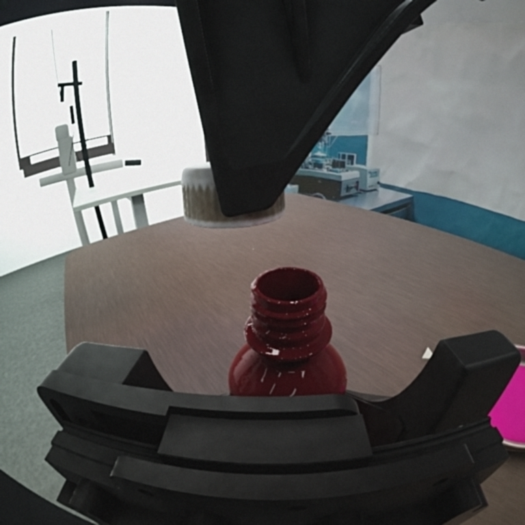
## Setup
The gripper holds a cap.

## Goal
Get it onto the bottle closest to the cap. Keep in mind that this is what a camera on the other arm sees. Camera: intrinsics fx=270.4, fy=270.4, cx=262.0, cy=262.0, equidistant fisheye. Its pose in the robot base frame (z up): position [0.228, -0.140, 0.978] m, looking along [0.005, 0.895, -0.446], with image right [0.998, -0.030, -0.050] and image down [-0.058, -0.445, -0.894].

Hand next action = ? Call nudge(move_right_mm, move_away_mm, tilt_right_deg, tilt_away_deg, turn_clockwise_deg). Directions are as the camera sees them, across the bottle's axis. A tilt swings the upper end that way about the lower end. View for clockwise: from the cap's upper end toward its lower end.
nudge(16.1, 0.2, -2, -1, 0)
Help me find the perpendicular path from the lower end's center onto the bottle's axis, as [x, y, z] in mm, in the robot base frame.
[16.1, 0.0, 0.0]
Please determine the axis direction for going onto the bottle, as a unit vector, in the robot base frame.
[0.00, 0.00, -1.00]
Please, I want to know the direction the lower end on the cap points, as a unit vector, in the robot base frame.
[-0.03, -0.02, -1.00]
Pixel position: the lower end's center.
[234, 213]
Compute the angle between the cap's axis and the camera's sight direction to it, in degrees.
75°
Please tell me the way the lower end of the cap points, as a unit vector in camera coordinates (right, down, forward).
[0.02, 0.90, 0.43]
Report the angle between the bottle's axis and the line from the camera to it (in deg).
59°
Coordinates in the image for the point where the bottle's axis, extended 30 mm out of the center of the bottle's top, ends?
[287, 195]
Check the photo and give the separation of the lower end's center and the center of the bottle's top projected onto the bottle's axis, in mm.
25 mm
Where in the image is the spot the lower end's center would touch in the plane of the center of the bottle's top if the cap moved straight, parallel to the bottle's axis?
[241, 285]
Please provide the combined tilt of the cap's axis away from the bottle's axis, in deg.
2°
